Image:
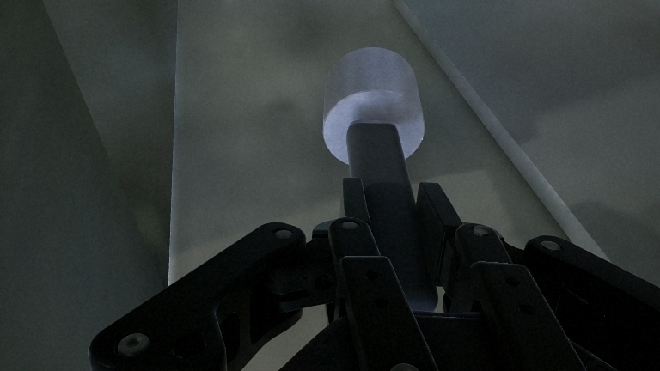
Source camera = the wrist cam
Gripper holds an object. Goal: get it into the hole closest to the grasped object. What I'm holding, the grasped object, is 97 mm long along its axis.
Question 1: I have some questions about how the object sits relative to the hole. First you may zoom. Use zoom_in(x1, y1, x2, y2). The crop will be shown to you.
zoom_in(270, 60, 550, 340)
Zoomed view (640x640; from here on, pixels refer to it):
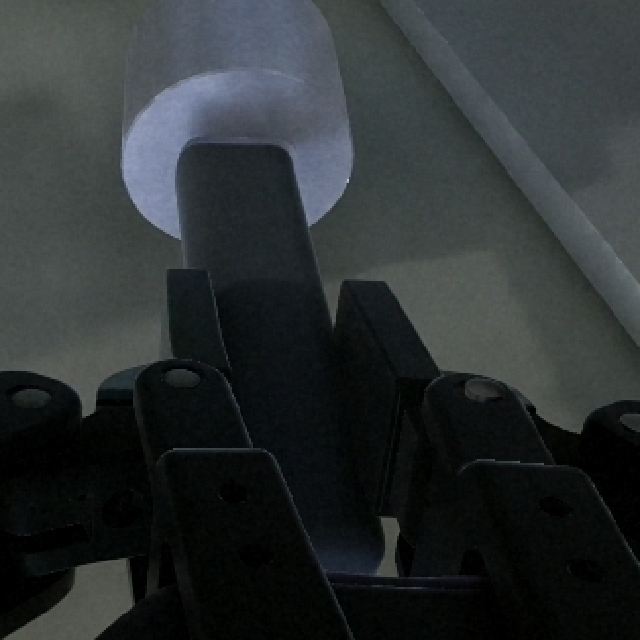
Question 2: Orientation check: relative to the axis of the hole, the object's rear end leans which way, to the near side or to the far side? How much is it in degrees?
Near side, 1°
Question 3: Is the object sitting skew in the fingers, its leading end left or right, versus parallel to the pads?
Left
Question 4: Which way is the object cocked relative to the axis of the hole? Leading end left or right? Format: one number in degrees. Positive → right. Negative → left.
-4
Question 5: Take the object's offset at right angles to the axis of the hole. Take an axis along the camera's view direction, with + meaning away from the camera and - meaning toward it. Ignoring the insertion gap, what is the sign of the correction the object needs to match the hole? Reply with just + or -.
+
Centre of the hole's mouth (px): (236, 167)
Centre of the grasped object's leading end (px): (230, 160)
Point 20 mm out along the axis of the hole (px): (241, 228)
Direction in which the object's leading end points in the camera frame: [-0.04, -0.70, 0.71]
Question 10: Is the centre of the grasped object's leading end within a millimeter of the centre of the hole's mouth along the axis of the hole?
No
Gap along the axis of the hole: 10.5 mm
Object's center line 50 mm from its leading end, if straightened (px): (243, 343)
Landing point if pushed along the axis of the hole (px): (228, 129)
